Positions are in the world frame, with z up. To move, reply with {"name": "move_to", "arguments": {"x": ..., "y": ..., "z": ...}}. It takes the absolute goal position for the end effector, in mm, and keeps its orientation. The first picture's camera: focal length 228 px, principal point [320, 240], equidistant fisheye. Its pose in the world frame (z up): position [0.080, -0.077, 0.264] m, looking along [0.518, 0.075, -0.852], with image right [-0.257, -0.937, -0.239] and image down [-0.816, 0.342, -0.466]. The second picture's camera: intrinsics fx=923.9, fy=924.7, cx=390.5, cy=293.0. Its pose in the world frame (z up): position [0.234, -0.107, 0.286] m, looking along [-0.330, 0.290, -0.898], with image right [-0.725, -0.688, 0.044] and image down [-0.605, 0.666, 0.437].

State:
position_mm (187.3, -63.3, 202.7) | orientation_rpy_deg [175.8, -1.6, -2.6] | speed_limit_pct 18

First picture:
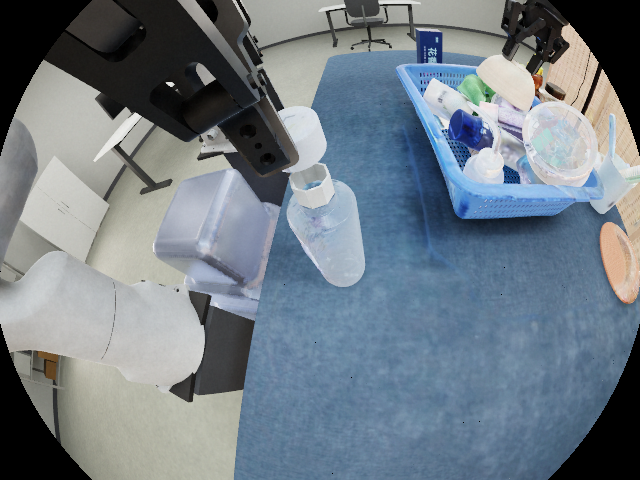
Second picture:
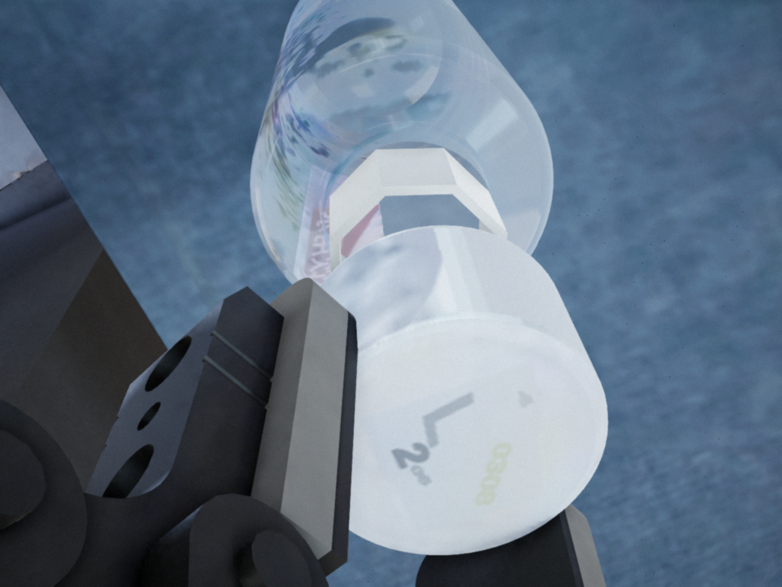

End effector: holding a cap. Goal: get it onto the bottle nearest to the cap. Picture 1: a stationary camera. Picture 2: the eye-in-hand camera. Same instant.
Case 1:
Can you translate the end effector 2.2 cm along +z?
{"name": "move_to", "arguments": {"x": 187.3, "y": -63.3, "z": 224.7}}
